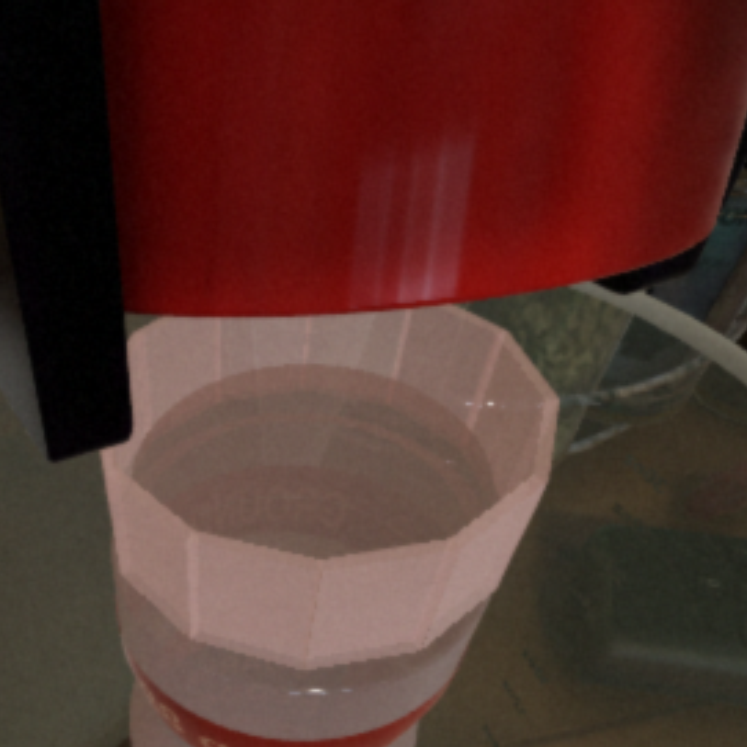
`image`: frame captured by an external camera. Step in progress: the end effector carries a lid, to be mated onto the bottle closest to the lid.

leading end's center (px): [343, 242]
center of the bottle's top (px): [317, 396]
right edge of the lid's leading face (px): [699, 210]
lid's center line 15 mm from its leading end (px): [351, 21]
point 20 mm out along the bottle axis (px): [345, 191]
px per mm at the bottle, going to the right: 9.6
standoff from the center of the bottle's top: 15.8 mm
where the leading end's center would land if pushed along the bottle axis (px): [321, 395]

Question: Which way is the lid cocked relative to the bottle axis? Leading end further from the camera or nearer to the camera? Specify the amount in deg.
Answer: nearer, 18°

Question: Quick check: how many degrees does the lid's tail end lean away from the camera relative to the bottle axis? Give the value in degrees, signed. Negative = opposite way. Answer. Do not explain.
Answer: 18

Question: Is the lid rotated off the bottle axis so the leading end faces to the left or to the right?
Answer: right

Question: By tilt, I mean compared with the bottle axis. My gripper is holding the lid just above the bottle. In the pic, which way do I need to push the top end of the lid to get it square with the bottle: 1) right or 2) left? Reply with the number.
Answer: 1

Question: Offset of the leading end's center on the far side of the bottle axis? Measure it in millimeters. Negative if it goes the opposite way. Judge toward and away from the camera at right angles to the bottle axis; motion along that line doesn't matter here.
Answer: 0.2

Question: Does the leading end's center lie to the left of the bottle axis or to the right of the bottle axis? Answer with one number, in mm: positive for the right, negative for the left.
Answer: 0.4

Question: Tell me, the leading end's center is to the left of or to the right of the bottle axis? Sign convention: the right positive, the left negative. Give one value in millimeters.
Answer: 0.4
